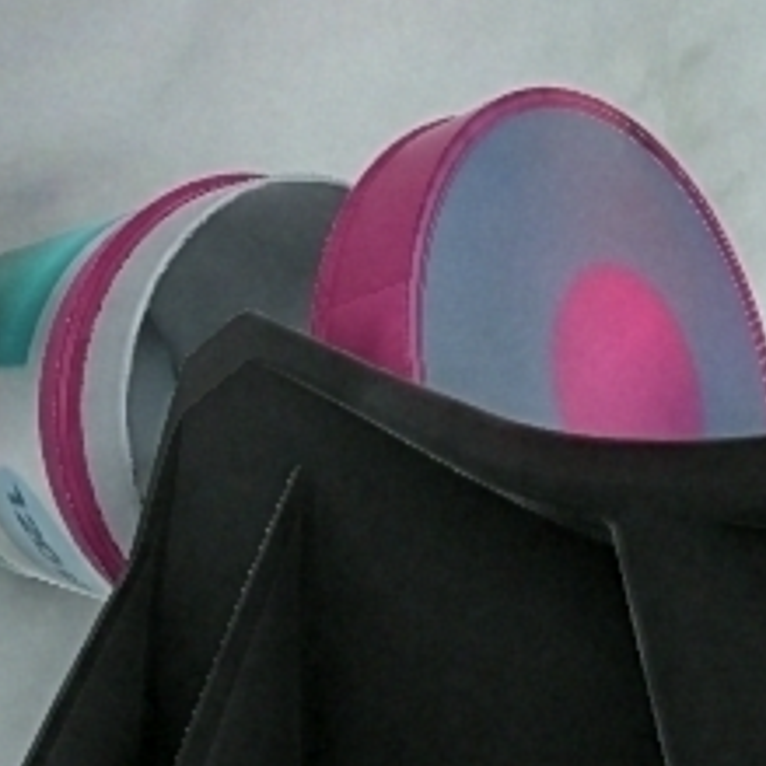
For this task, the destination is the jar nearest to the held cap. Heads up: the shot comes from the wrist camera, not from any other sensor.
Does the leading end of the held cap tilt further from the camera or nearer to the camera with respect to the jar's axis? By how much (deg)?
Further, 1°
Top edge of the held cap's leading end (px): [509, 123]
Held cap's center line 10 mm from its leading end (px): [618, 393]
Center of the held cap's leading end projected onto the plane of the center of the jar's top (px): [332, 410]
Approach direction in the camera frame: [-0.82, 0.05, 0.56]
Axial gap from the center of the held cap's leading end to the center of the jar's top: 39 mm
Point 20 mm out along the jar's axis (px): [428, 410]
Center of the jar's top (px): [328, 411]
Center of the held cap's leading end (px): [550, 409]
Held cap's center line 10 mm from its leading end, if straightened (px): [620, 408]
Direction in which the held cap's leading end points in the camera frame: [-0.80, 0.22, 0.56]
